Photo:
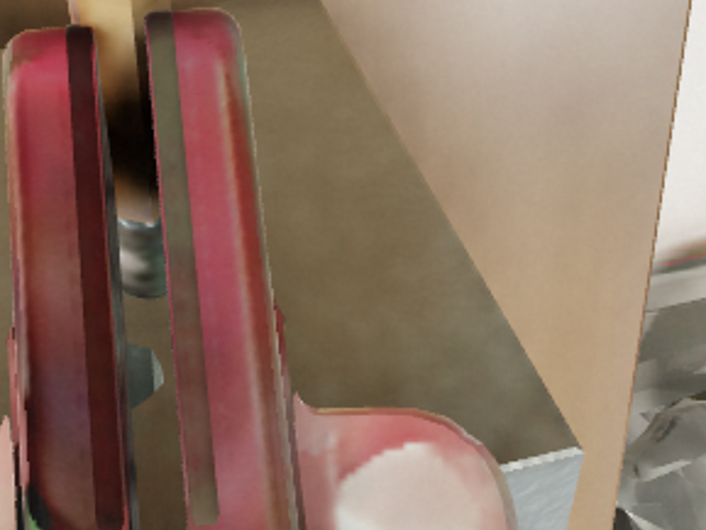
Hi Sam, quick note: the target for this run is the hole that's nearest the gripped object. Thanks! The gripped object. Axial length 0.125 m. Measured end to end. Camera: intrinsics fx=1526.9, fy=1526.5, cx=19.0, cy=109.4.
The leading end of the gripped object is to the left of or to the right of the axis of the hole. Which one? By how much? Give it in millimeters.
3.3 mm right
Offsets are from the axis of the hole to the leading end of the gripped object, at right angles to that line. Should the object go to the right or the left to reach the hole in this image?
The left
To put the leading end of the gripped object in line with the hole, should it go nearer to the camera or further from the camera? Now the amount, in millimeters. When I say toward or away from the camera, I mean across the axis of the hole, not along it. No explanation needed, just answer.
2.2 mm nearer
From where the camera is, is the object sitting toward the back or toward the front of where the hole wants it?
back
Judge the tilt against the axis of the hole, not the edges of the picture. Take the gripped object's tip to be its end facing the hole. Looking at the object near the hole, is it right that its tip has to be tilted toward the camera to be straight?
Yes
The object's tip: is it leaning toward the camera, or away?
away
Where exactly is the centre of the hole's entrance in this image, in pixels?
[121, 374]
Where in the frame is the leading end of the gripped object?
[148, 270]
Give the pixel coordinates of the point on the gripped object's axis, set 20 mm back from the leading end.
[133, 137]
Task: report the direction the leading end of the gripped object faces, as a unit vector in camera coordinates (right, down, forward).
[0.12, 0.60, 0.79]
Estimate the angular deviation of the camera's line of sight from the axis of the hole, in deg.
38
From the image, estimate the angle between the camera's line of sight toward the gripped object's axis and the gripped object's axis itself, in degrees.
31
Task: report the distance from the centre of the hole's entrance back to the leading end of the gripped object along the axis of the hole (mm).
11.6
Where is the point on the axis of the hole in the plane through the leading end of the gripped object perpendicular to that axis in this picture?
[112, 292]
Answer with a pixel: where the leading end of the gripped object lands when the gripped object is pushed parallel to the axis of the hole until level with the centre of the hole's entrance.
[155, 352]
